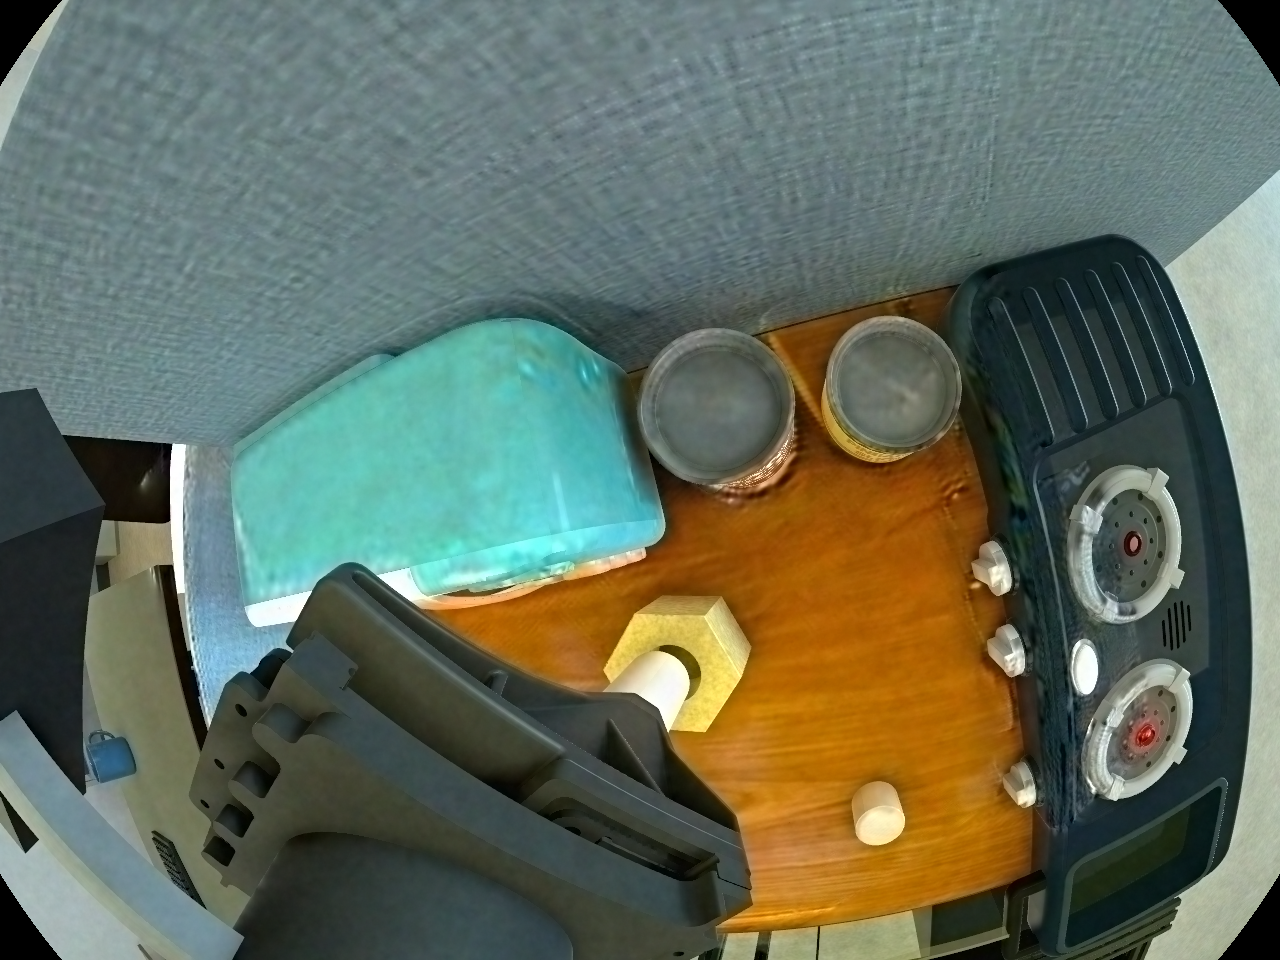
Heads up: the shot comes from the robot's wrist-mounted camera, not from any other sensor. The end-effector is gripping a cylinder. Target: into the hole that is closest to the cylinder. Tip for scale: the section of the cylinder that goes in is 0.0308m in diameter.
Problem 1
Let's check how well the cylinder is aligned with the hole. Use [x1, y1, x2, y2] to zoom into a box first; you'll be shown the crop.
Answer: [590, 600, 730, 740]
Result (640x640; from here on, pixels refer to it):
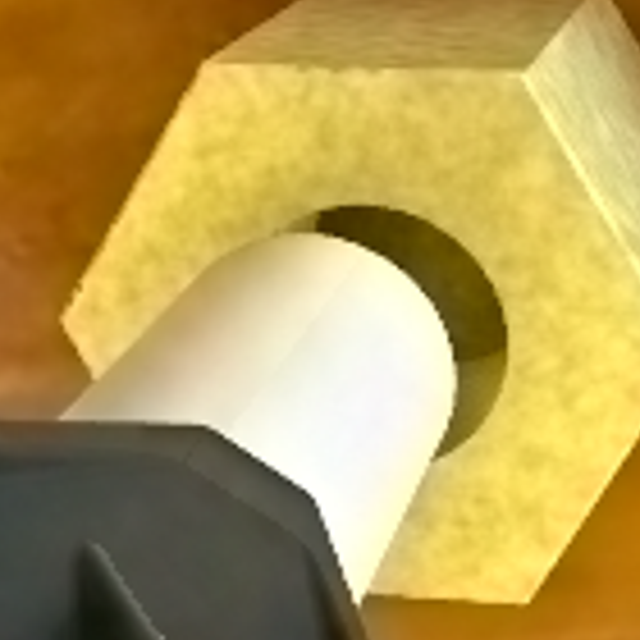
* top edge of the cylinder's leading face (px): (311, 231)
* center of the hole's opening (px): (364, 342)

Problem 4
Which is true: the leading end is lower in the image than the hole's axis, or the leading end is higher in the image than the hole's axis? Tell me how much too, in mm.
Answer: 1.3 mm higher

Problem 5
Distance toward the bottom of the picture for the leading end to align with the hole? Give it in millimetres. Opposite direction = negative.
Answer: 1.3
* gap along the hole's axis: 14.2 mm
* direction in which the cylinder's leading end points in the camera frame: [0.27, 0.04, 0.96]
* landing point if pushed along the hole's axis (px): (345, 329)
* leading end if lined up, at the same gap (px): (330, 384)
